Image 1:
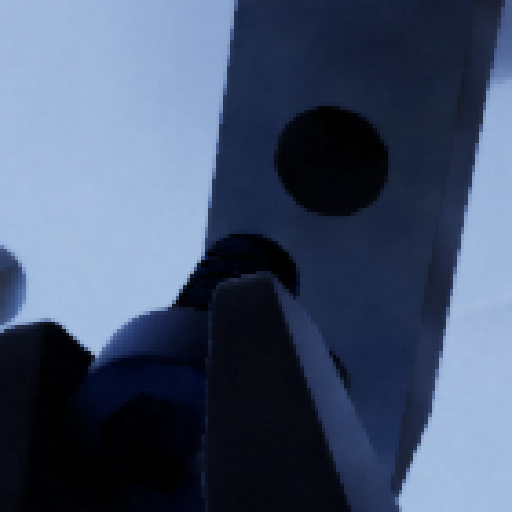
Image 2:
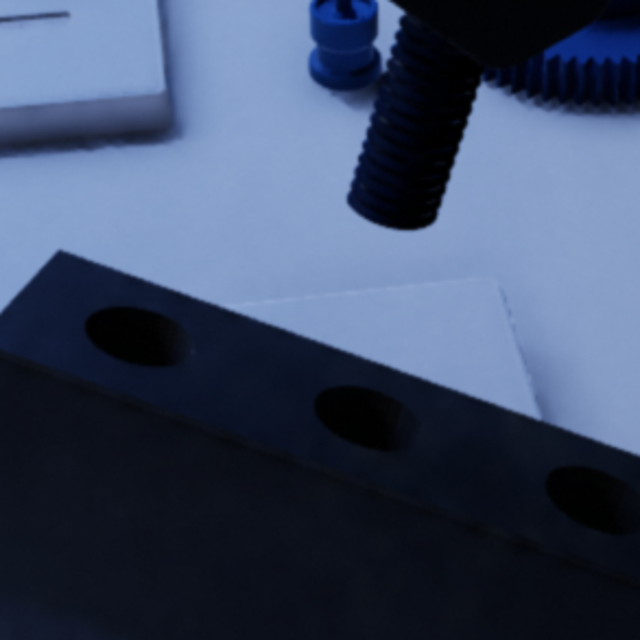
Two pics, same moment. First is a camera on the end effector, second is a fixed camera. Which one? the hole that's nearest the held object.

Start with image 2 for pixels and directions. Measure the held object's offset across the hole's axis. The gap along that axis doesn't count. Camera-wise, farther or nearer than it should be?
Farther
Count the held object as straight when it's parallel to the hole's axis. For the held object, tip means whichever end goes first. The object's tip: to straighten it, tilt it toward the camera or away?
Toward, by 2.6°.
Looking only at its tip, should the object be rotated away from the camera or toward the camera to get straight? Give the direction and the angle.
Toward the camera, 2.6°
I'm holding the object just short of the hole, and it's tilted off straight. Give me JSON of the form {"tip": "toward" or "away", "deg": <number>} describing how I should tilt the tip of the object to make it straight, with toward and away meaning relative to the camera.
{"tip": "toward", "deg": 2.6}
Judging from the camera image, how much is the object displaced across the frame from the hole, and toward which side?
3.8 mm toward the left
